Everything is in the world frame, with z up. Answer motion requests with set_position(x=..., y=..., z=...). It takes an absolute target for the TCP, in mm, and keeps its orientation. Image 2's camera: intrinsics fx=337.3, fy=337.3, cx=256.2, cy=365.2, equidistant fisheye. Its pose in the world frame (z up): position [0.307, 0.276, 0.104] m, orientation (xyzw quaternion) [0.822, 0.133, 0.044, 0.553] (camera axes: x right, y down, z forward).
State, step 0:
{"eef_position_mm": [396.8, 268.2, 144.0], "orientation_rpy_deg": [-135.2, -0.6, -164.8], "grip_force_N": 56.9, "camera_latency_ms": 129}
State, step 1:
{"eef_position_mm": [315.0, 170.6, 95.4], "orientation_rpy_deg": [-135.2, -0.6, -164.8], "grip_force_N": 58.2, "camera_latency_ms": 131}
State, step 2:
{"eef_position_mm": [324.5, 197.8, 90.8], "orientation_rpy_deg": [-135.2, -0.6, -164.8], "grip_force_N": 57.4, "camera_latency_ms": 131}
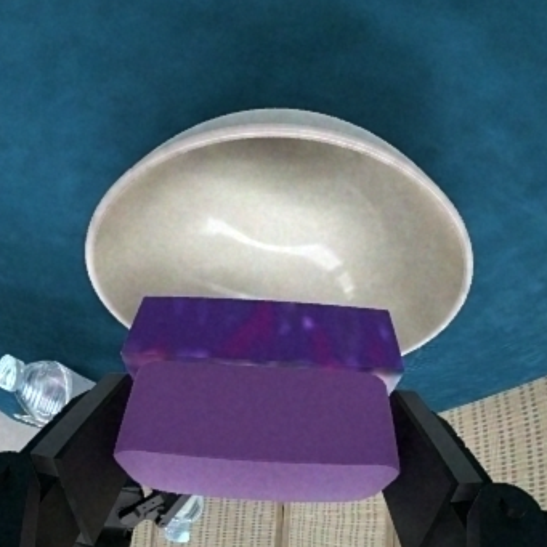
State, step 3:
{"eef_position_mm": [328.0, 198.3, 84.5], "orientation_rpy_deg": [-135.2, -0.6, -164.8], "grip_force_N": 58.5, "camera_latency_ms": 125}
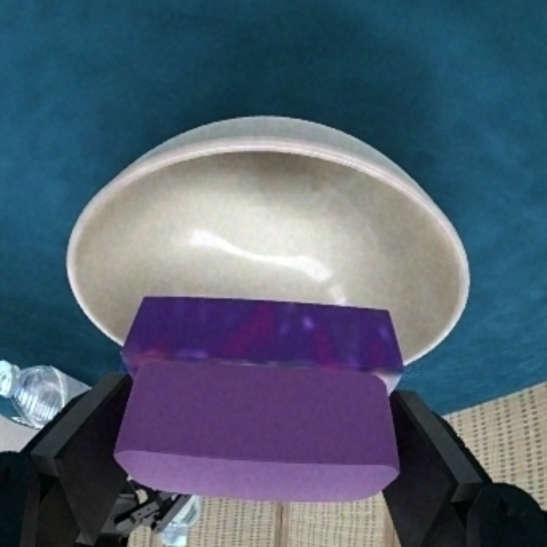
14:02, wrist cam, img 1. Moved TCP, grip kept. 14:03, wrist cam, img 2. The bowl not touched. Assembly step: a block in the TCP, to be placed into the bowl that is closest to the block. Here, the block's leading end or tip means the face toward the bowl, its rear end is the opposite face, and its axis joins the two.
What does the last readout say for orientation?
[-135.2, -0.6, -164.8]
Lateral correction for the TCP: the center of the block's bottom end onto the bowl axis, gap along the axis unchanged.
set_position(x=328.9, y=193.3, z=84.5)
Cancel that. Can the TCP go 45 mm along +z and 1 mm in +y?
set_position(x=328.0, y=199.3, z=129.5)
